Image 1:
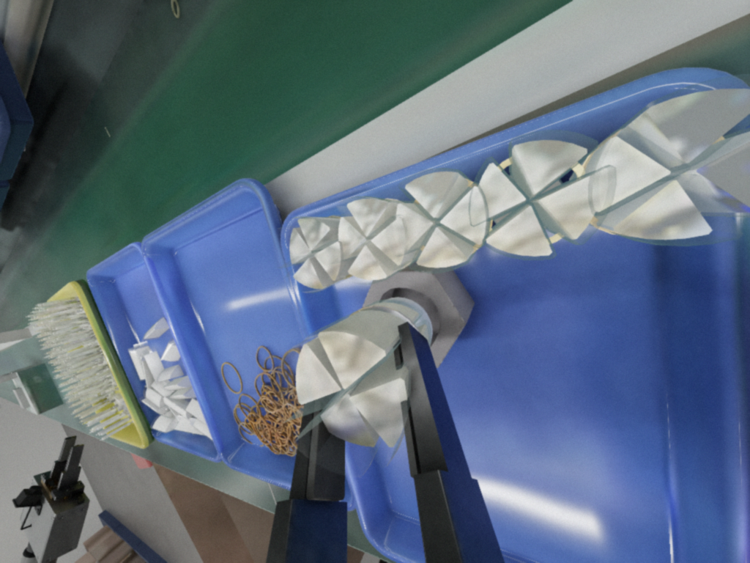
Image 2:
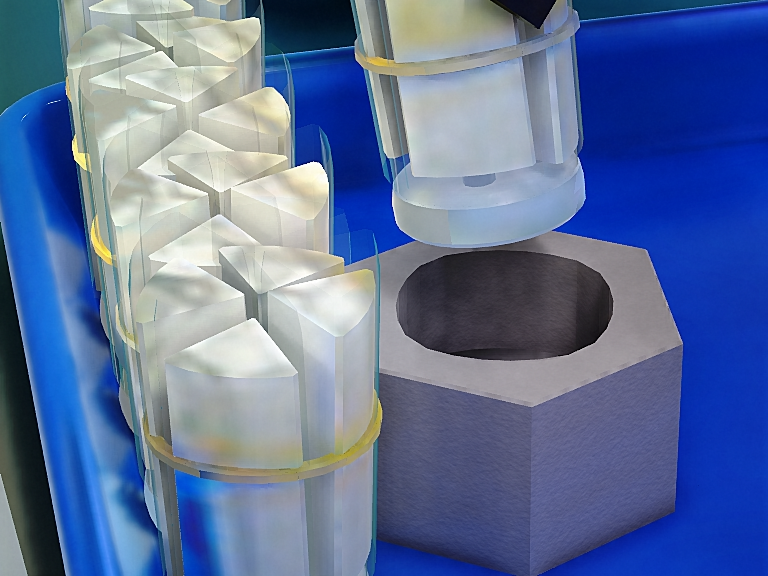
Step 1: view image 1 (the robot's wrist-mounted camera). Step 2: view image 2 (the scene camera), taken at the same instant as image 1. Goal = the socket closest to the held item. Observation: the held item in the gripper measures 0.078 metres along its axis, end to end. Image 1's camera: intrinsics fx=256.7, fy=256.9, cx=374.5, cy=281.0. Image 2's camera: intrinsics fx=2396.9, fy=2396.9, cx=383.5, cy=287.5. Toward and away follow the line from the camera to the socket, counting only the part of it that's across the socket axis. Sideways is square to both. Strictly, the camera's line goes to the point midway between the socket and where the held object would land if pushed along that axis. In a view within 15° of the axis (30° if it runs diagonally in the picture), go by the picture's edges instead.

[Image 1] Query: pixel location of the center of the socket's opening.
(406, 319)

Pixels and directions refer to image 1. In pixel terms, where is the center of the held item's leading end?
(400, 328)

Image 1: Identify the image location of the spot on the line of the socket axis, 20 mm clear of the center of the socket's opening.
(394, 332)

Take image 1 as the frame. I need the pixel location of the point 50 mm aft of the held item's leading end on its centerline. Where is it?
(367, 366)

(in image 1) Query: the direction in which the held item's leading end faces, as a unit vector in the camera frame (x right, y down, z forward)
[0.34, -0.13, 0.93]

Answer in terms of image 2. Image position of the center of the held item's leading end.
(491, 212)

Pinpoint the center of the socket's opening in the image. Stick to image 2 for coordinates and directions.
(504, 303)

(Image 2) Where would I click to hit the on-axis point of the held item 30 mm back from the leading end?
(470, 63)

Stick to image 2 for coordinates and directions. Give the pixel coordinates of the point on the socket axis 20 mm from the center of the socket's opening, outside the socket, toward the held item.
(505, 212)

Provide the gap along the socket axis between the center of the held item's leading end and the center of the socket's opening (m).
0.0182 m

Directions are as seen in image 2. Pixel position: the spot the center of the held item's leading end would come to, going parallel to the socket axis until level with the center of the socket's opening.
(491, 295)

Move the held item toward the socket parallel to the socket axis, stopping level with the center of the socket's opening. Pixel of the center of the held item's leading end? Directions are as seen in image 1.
(411, 316)

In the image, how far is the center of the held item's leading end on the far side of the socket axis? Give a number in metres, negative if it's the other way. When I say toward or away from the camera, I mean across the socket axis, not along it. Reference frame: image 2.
0.0031

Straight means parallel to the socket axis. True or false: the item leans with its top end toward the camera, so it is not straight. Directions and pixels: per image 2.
False

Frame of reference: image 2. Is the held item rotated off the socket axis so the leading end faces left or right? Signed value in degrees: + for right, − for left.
8

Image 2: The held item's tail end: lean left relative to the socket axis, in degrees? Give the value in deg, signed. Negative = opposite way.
8
